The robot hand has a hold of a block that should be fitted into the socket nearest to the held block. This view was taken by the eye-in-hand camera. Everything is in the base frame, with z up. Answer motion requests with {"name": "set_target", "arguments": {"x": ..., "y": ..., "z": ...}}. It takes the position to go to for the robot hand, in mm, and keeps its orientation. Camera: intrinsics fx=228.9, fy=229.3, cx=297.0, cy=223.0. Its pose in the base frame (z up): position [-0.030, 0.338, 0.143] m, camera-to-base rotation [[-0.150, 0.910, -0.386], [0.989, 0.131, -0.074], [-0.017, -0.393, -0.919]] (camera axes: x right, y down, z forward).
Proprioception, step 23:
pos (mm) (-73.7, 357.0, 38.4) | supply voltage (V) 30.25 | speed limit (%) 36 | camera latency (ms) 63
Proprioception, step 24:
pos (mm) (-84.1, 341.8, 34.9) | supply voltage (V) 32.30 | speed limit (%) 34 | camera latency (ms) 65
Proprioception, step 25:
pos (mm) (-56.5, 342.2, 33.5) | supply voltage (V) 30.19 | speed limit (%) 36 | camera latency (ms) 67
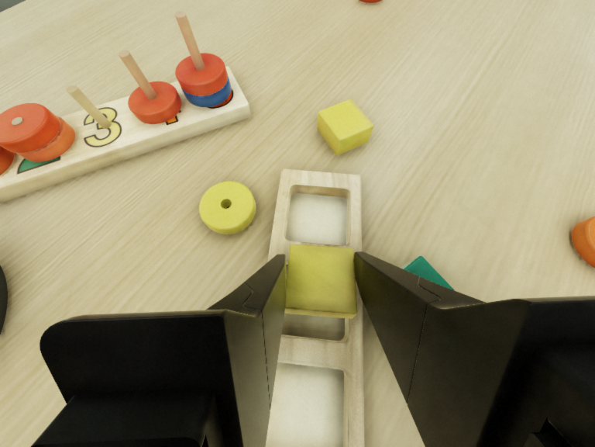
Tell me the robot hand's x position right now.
-56.5 mm

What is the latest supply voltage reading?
30.19 V

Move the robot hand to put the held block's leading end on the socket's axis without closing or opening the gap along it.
{"name": "set_target", "arguments": {"x": -50.0, "y": 340.0, "z": 33.5}}
